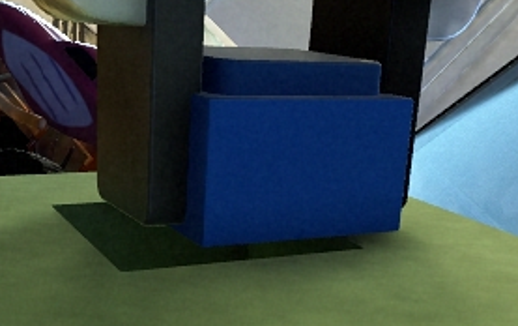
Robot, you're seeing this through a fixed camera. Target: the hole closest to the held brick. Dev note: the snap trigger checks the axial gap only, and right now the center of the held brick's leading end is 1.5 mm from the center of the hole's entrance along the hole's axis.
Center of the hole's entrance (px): x=198, y=225
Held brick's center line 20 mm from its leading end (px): x=260, y=79
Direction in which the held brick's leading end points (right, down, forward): [-0.06, 0.96, 0.26]
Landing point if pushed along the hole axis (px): x=251, y=220
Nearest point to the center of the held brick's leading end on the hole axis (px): x=198, y=215

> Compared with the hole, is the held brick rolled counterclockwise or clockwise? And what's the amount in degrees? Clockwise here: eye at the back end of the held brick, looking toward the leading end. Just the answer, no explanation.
Counterclockwise, 2°

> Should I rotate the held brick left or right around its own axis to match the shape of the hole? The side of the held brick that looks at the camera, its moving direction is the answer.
Left

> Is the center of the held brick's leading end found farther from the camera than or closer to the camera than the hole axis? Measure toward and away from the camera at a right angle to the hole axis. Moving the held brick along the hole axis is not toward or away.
Farther

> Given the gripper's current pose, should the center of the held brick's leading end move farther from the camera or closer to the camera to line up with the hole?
Closer
